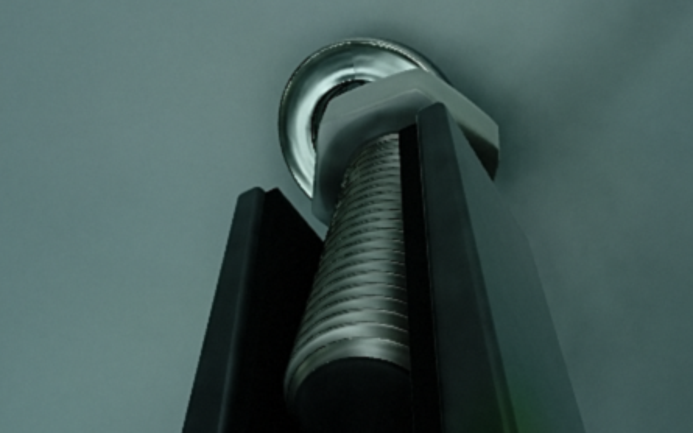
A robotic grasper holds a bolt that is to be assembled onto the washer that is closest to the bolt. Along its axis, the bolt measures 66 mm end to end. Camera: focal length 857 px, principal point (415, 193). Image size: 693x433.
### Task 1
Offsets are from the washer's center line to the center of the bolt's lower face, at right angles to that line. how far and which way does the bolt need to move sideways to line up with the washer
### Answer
10 mm left
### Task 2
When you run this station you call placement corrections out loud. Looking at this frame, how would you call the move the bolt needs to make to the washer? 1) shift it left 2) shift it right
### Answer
1
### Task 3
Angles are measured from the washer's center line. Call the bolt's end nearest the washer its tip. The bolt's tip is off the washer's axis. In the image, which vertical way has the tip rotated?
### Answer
Up
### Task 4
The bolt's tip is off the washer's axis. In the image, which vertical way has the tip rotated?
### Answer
Up
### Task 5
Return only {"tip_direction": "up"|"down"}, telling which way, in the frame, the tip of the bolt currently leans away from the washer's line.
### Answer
{"tip_direction": "up"}
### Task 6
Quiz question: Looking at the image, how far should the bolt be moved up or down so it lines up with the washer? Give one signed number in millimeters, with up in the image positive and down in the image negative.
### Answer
+1 mm
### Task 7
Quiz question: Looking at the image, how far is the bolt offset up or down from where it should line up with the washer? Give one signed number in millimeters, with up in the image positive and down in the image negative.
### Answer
-1 mm
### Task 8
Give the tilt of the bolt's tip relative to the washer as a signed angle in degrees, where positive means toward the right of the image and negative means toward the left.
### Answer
-15°
